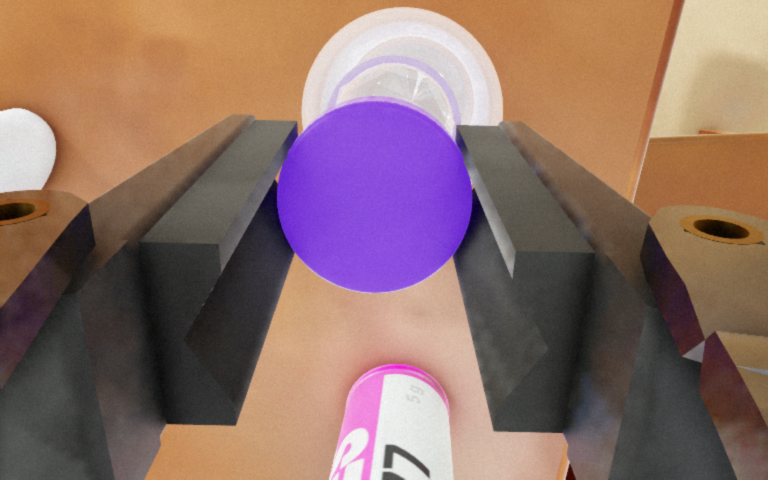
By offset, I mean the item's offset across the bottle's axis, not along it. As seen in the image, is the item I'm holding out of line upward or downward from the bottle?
downward
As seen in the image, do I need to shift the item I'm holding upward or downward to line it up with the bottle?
upward
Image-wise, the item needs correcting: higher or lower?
Higher
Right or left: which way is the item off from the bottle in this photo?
It's off to the left.
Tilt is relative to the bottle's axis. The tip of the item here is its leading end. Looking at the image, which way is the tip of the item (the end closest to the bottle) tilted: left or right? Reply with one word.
left
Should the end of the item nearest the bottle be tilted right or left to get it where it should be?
right
